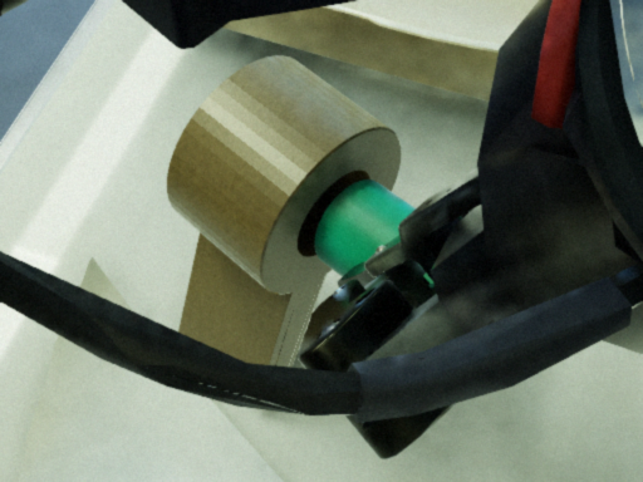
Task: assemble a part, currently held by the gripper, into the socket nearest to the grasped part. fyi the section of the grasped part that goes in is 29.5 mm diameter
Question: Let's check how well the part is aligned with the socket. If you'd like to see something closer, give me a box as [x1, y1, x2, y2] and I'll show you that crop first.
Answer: [210, 70, 470, 330]
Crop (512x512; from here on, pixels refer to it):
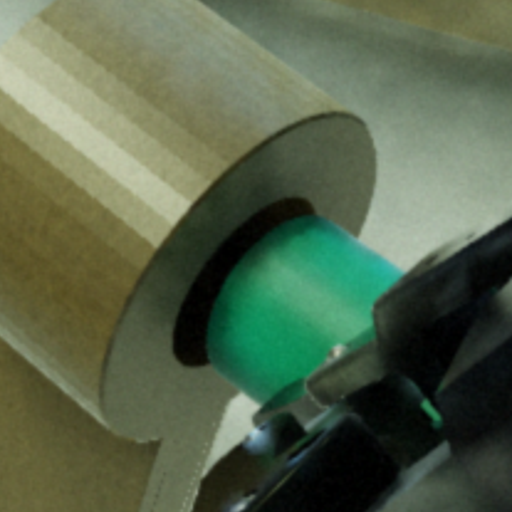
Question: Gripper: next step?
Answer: Tilt the part's rear end 2° toward the bottom of the picture and 9° to the far side, pivoting on its leading end. Move the part 3.8 mm to the far side. Then guide it straight in.
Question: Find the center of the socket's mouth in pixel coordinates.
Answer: (245, 283)
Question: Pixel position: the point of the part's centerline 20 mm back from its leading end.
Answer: (367, 364)
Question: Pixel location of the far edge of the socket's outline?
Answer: (277, 308)
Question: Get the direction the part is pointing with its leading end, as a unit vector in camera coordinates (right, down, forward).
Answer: [-0.68, -0.50, 0.53]
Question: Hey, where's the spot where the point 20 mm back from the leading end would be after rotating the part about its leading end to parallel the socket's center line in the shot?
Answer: (370, 373)
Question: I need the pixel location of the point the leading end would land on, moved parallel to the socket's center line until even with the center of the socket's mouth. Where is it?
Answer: (241, 272)
